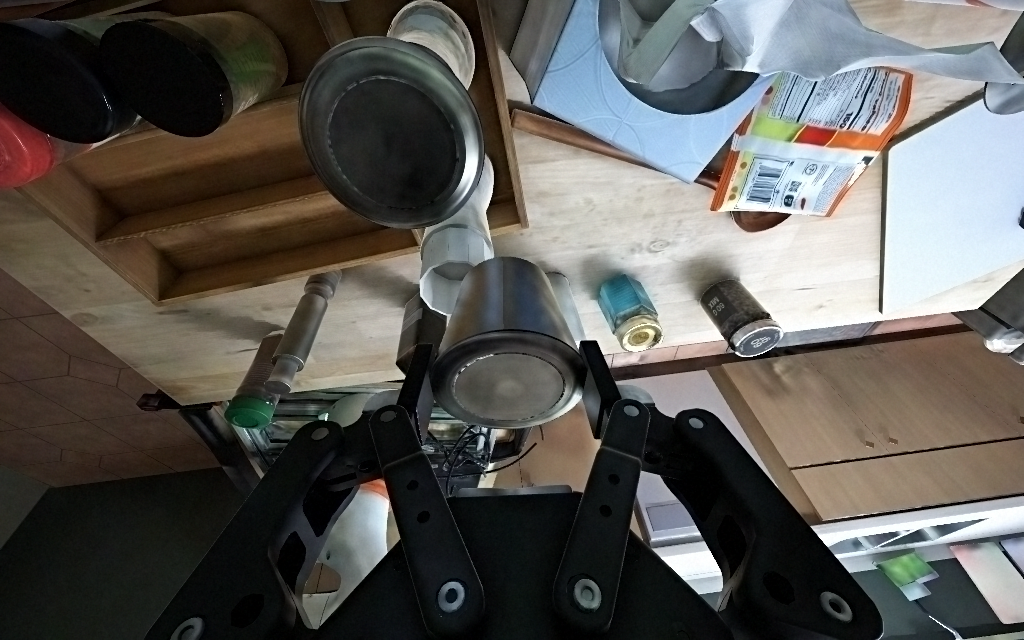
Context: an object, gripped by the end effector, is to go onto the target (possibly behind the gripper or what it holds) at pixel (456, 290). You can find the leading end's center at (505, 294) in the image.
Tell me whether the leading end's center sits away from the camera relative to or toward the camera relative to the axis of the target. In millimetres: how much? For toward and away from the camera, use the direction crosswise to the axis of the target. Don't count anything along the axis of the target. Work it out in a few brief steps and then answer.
Leading end at (505, 294), target at (456, 290)
Gap along the axis ≈ 20.0 mm
Pushed straight on, it lands at (502, 271)
Its miss has a component of 16.5 px toward the camera
Scale that way ≈ 1.38 px/mm
Offset = 16.5 / 1.38 = 12.0 mm
=> Toward, 12.0 mm
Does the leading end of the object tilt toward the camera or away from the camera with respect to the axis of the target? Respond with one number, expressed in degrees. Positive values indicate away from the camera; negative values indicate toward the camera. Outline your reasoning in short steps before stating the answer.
If it were straight, the object would be seen about 41° from end-on
It's seen about 39° from end-on
Its rear end leans 41 - 39 = 2° toward the camera, so its leading end points away from the camera
=> 2
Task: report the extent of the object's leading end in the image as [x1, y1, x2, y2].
[459, 255, 551, 327]
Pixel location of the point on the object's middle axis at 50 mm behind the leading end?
(507, 369)
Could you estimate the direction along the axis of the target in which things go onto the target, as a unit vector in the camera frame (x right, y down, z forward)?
[-0.09, -0.70, 0.71]
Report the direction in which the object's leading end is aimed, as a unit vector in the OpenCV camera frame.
[-0.03, -0.68, 0.73]
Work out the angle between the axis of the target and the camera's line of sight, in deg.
40°
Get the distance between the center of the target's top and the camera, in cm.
21.6 cm
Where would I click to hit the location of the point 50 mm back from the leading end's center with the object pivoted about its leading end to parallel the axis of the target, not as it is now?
(515, 371)
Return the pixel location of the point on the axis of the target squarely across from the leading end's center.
(456, 313)
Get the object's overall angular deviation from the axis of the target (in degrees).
4°
